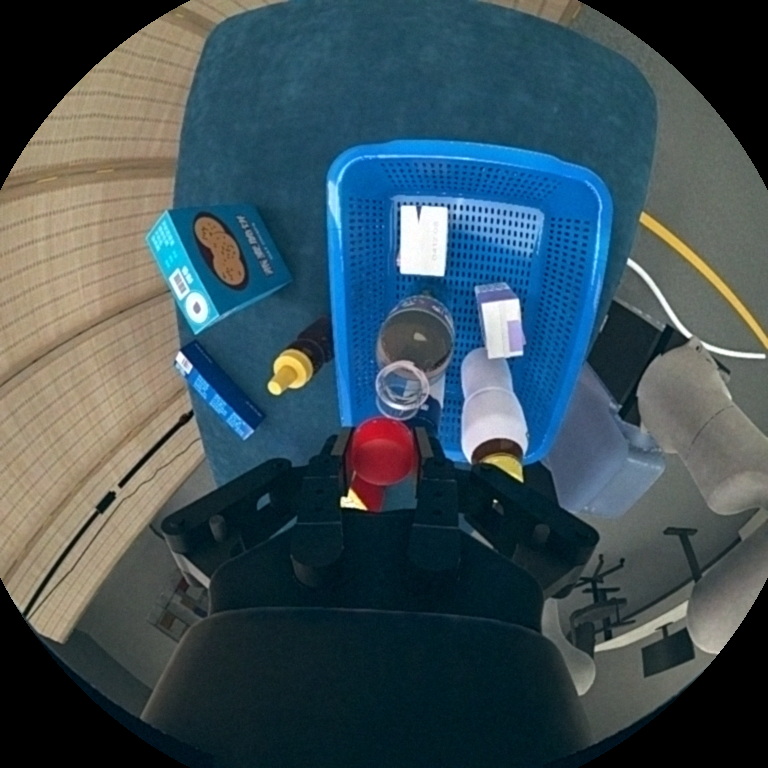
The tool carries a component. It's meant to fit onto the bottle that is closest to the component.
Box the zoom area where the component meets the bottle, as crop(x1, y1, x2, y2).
crop(310, 360, 470, 520)
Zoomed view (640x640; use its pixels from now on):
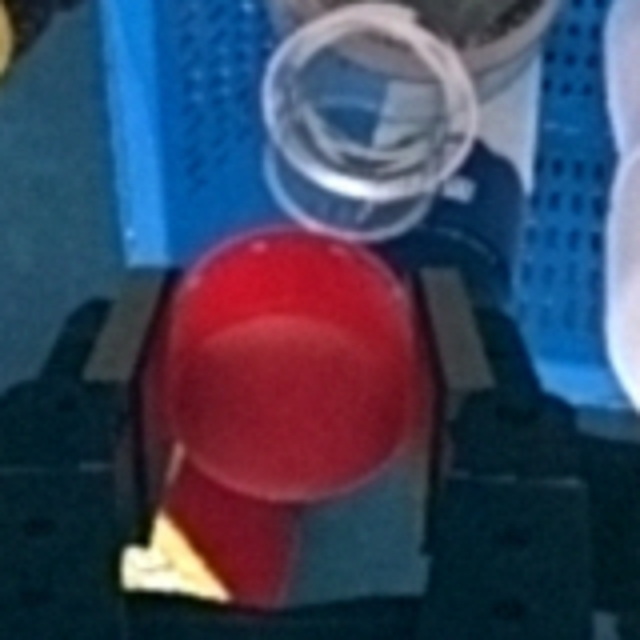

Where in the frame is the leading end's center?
[292, 332]

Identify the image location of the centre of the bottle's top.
[349, 171]

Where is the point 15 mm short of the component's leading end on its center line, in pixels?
[290, 402]

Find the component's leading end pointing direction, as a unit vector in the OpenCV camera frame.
[0.01, -0.37, 0.93]

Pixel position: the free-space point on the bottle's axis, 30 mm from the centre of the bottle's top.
[305, 309]

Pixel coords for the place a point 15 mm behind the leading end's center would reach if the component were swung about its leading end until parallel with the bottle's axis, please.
[264, 415]

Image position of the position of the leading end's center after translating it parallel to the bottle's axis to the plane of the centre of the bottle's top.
[331, 213]

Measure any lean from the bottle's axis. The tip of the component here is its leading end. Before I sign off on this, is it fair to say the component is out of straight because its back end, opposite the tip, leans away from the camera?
No

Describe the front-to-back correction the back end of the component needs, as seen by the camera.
Leaning away from the camera

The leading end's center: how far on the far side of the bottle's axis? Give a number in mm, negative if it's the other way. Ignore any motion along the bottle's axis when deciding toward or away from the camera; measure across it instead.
8.1

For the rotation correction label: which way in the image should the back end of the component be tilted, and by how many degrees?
Left, 9.1°

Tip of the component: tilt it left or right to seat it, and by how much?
Right by 9.1°
